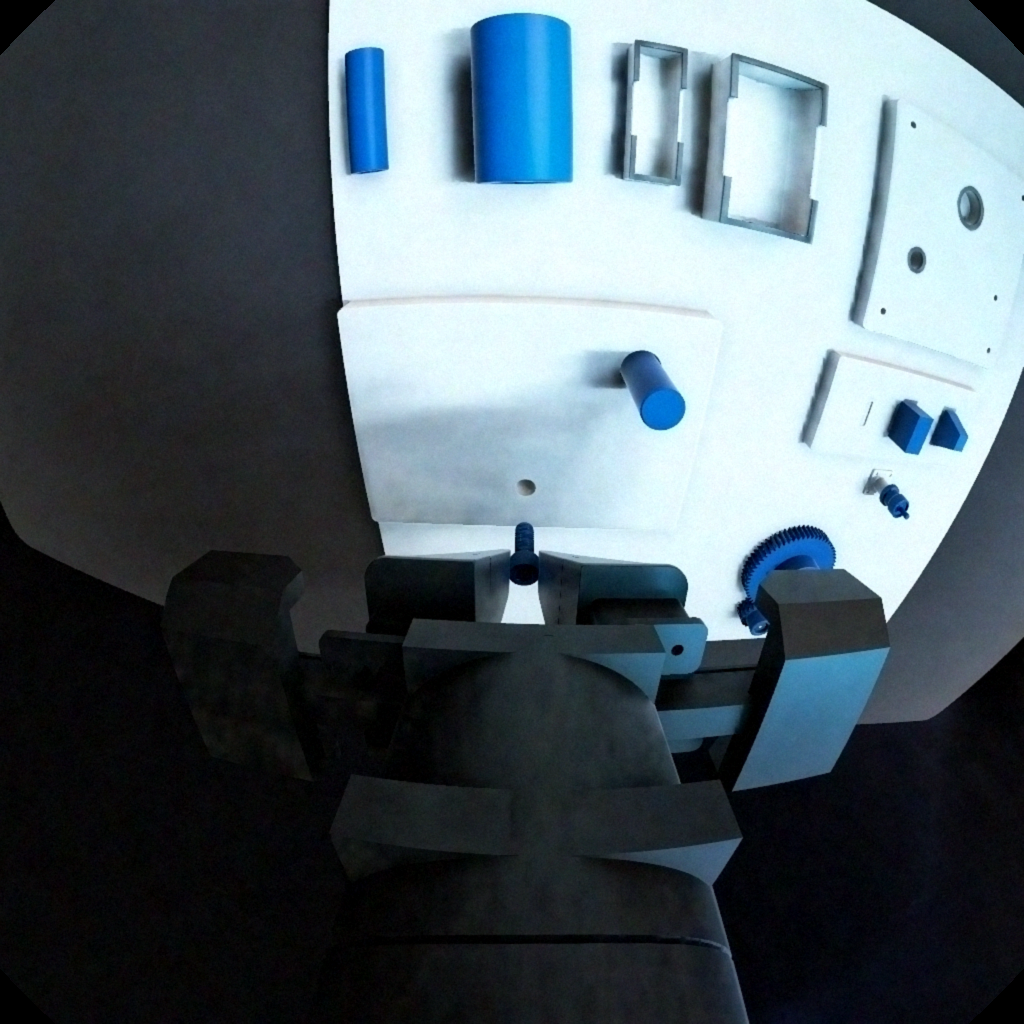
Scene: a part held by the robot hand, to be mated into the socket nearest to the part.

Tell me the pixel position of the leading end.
[524, 529]
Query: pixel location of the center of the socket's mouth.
[525, 488]
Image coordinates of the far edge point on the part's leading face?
[524, 536]
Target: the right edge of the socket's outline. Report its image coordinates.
[535, 488]
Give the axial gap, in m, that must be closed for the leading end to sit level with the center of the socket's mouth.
0.0184 m
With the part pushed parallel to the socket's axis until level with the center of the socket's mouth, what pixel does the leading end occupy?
[524, 503]
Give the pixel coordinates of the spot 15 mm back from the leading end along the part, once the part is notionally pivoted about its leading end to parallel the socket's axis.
[524, 553]
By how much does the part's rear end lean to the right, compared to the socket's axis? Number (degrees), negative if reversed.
0
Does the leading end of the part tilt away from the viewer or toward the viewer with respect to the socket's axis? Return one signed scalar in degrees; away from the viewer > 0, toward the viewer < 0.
1
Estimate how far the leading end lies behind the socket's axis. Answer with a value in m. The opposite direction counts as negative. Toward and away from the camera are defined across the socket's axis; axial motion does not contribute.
0.0088
